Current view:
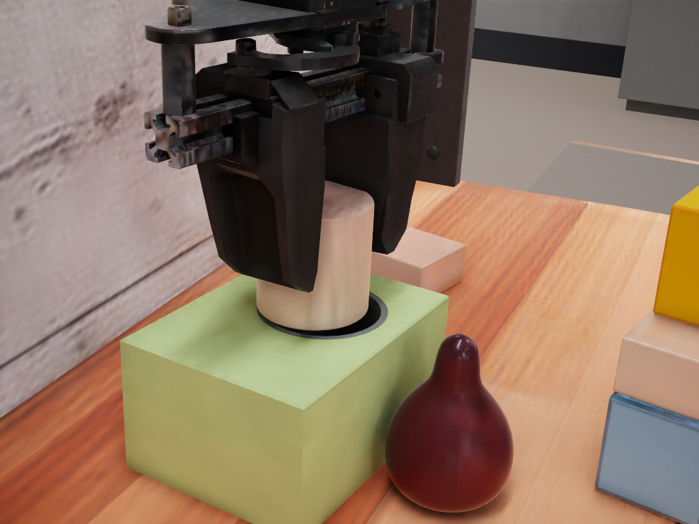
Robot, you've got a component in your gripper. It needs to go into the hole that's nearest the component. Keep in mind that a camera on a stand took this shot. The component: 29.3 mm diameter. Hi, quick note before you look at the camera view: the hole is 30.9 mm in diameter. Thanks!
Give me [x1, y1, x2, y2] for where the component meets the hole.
[190, 170, 460, 440]
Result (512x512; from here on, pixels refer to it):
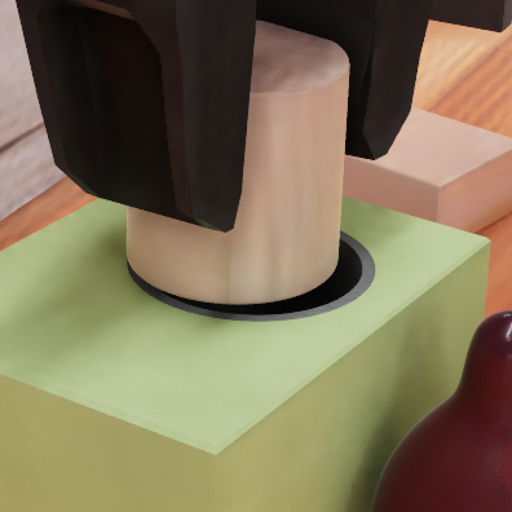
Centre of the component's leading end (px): [232, 257]
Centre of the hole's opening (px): [251, 263]
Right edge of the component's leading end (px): [337, 261]
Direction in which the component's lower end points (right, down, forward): [-0.05, 0.92, 0.40]
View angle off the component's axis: 64 degrees
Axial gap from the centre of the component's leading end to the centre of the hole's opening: 1 mm
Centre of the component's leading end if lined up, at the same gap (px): [251, 257]
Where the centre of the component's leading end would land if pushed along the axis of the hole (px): [232, 263]
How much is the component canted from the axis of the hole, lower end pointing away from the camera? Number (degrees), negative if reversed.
0
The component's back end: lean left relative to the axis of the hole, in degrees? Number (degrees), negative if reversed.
0
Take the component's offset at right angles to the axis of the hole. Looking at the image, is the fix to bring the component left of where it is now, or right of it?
The fix is to bring it right.
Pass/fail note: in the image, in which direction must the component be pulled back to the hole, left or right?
Right
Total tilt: 0 degrees
